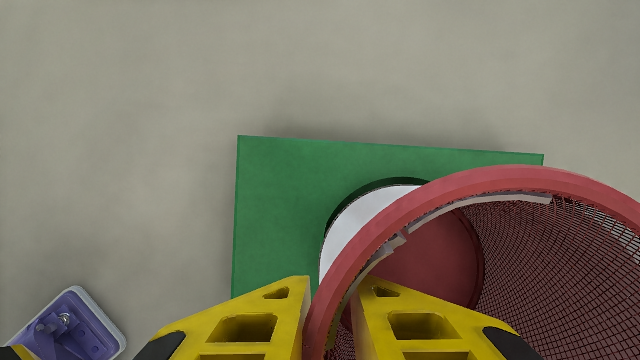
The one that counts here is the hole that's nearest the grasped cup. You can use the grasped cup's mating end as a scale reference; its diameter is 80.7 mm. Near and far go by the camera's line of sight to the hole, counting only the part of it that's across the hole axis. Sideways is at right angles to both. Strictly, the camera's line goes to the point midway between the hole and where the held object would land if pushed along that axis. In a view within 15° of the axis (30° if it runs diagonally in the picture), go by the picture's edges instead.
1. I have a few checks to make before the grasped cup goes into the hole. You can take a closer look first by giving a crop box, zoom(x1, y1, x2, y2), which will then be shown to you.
zoom(190, 10, 540, 360)
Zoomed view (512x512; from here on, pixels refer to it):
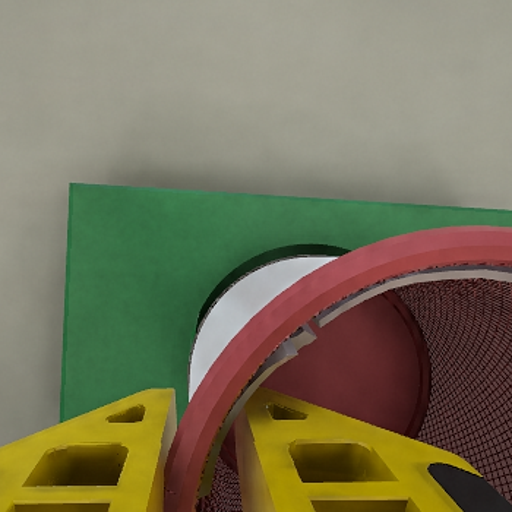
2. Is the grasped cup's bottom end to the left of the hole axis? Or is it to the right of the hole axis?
Left
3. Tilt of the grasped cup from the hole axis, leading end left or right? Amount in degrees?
8 degrees left
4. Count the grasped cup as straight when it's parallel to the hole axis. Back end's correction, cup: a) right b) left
b
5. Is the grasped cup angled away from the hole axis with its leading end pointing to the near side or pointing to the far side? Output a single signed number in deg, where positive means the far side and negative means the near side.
1
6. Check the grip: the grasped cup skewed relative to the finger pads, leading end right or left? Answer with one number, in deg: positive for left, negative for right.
2
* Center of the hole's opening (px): [308, 364]
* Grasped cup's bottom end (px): [309, 377]
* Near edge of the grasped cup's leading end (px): [262, 264]
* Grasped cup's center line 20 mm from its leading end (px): [327, 394]
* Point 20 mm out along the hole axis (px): [317, 383]
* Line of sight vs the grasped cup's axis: 20 degrees
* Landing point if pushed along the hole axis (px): [304, 364]
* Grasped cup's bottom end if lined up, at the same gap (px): [314, 376]
